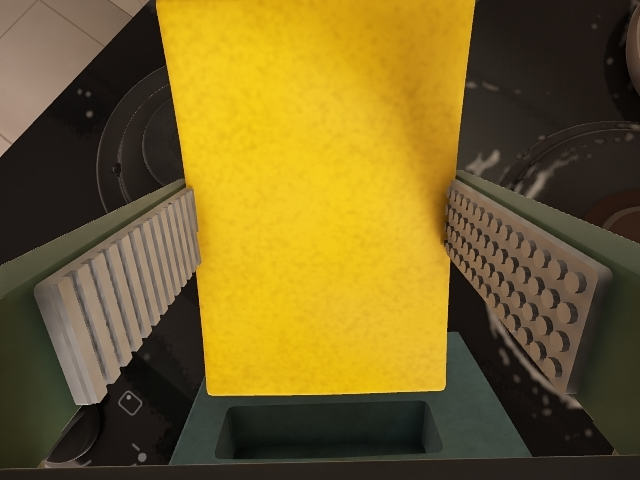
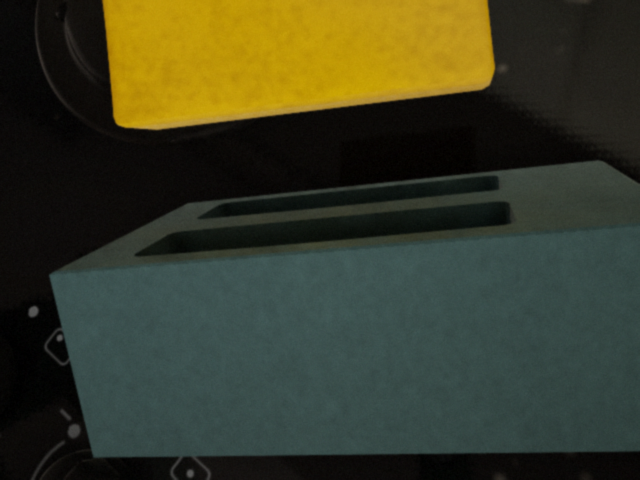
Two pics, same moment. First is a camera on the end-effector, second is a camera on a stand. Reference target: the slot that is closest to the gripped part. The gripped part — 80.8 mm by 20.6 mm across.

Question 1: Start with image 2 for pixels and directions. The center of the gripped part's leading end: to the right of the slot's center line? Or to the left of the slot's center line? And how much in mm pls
0.5 mm left
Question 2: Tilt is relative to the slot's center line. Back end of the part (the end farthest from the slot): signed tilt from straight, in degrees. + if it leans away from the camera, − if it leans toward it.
7°
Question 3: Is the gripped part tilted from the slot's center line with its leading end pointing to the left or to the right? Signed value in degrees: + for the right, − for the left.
-2
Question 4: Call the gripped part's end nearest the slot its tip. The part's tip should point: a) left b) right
b
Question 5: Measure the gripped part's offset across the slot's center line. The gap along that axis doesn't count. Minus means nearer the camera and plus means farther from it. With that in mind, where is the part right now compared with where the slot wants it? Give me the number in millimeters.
-1.9 mm
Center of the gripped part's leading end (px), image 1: (325, 377)
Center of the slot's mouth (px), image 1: (327, 428)
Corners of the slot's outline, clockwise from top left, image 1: (227, 406), (426, 400), (446, 454), (211, 461)
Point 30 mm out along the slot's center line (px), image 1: (325, 368)
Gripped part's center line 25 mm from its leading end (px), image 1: (323, 314)
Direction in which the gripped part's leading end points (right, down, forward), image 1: [0.03, 0.97, 0.26]
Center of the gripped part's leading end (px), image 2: (301, 108)
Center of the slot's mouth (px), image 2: (320, 229)
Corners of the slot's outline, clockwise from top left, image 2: (127, 258), (172, 232), (508, 200), (518, 224)
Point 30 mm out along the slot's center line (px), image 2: (302, 96)
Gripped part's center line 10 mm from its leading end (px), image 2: (296, 61)
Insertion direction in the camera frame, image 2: [0.14, 0.96, 0.23]
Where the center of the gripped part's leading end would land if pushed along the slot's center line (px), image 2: (318, 231)
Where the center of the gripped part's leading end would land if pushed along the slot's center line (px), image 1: (327, 432)
